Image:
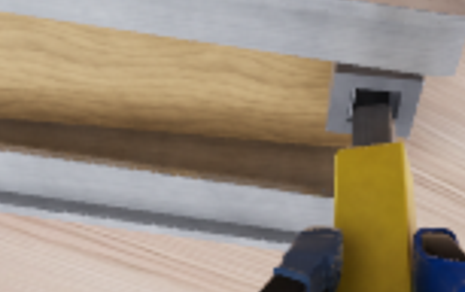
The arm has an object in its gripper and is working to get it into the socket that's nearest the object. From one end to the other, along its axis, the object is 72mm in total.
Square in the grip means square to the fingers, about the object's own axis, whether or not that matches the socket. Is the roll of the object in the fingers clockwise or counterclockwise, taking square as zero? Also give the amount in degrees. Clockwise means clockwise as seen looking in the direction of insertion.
Hard to tell from this view: somewhere between 10 degrees clockwise and 19 degrees counterclockwise. A closer look or another angle would help.
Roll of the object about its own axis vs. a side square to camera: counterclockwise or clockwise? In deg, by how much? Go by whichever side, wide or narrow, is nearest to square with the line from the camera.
Unclear from this view: probably between 11 degrees clockwise and 17 degrees counterclockwise. A closer look or another angle would help.
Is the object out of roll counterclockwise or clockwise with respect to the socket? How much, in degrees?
Hard to tell from this view: somewhere between 0 degrees and 29 degrees counterclockwise. A closer look or another angle would help.
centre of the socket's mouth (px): (373, 107)
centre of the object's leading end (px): (374, 114)
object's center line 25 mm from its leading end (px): (375, 183)
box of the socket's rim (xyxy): [347, 89, 400, 125]
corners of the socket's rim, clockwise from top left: (353, 89), (400, 93), (393, 125), (347, 120)
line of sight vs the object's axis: 49 degrees
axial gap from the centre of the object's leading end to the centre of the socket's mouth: 0.3 cm
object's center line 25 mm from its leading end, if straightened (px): (374, 183)
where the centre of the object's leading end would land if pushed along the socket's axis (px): (374, 107)
